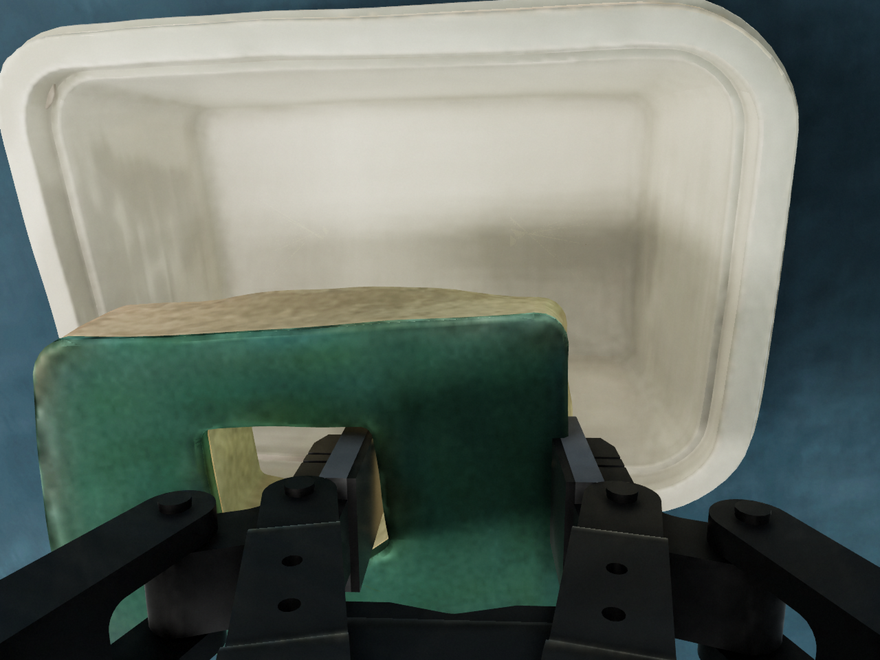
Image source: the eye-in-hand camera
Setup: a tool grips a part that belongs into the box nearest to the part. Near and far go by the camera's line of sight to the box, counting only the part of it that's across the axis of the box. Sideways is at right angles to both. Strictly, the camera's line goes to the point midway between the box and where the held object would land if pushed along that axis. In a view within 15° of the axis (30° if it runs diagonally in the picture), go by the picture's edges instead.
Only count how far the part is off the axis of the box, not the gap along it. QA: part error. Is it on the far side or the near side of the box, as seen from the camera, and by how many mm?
Far side, 30 mm

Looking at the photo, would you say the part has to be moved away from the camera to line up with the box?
No

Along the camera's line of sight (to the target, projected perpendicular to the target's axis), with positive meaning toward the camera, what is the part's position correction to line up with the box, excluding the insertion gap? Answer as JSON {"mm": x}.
{"mm": 30}

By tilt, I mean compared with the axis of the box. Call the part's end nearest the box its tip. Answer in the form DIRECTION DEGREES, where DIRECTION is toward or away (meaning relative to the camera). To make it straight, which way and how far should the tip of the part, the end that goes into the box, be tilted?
toward 12
